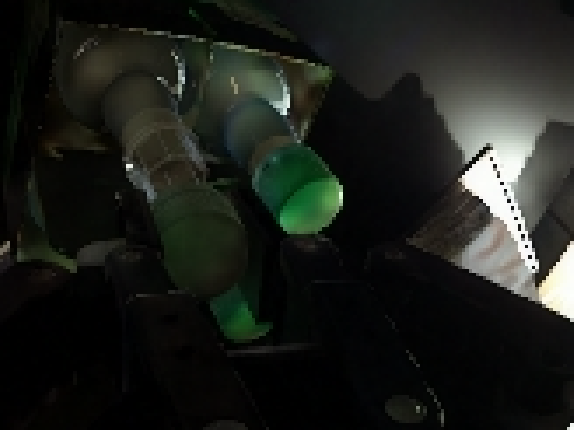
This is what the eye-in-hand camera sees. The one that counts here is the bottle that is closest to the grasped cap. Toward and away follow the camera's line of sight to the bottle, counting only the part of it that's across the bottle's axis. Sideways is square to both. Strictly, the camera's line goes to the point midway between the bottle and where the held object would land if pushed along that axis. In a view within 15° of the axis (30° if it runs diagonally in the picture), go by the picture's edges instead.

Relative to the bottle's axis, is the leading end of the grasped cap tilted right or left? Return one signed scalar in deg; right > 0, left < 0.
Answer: +1

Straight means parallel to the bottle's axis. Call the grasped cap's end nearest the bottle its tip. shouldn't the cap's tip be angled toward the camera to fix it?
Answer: yes

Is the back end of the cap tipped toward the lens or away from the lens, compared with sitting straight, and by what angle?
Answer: Toward the lens, 18°
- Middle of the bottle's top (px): [175, 182]
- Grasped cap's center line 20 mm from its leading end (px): [202, 260]
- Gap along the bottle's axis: 17.8 mm
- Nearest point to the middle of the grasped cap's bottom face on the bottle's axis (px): [194, 221]
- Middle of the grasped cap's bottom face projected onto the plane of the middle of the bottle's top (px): [169, 185]
